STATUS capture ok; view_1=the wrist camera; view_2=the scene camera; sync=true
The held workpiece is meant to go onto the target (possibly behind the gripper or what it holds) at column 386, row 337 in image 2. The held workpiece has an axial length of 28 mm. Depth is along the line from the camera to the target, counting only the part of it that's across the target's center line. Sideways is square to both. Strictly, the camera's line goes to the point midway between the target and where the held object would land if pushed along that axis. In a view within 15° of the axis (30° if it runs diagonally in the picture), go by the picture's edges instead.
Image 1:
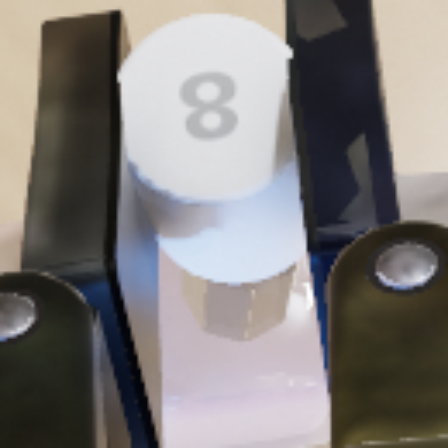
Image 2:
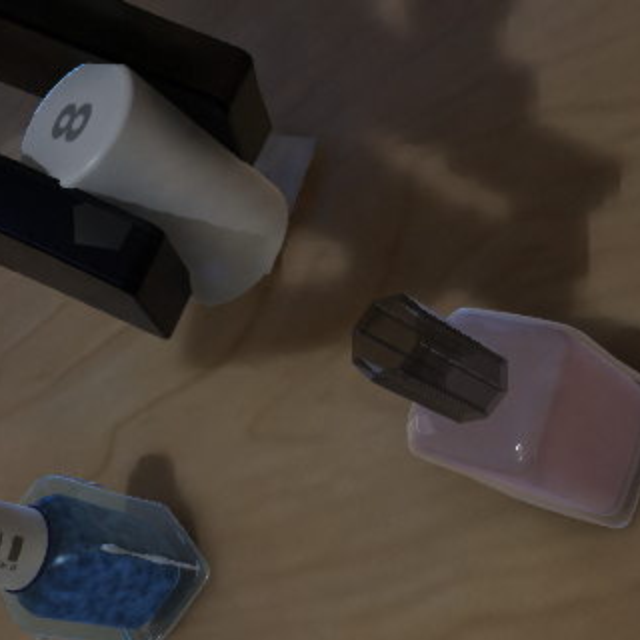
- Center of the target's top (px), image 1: (245, 233)
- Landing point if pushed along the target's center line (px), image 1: (230, 271)
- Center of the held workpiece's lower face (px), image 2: (232, 242)
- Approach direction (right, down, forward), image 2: [0.61, 0.27, 0.74]
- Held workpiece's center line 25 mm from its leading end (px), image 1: (212, 115)
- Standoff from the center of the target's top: 29.6 mm
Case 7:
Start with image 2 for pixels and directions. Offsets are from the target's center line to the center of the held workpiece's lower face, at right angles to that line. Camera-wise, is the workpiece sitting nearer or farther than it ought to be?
farther
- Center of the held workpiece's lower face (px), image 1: (237, 194)
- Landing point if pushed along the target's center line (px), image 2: (371, 318)
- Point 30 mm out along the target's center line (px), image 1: (254, 150)
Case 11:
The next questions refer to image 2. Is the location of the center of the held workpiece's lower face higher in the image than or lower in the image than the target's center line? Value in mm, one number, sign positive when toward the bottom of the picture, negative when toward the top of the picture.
-1.2
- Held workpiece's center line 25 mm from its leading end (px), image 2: (88, 134)
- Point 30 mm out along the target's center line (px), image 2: (246, 261)
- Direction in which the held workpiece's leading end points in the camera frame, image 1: [0.00, 0.29, 0.96]
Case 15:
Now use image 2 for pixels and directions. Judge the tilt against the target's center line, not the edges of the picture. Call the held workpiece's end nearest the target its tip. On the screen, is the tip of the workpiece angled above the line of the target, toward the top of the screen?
No
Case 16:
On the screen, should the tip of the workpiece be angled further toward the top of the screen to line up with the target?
Yes
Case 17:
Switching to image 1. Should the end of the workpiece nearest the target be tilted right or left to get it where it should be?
left
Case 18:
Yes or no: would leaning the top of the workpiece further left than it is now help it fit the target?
no
